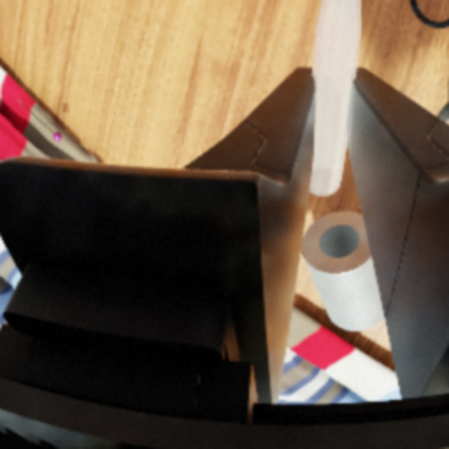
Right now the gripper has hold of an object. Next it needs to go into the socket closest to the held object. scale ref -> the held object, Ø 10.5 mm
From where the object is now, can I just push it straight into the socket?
Not yet. Tilt the object's tail end 13 degrees to the left and 12 degrees further from the camera, pivoting on its leading end. Then slide it straight in.
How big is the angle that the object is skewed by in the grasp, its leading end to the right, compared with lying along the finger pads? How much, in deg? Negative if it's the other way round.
-1
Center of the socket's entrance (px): [339, 241]
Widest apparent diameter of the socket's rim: 41 px
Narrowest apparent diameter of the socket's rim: 32 px
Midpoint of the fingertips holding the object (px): [326, 88]
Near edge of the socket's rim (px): [344, 257]
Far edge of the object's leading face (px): [318, 165]
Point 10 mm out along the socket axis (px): [334, 223]
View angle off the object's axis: 33 degrees
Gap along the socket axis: 30.9 mm
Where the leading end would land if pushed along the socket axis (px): [340, 240]
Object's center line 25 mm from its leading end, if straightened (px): [302, 114]
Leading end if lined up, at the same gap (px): [320, 180]
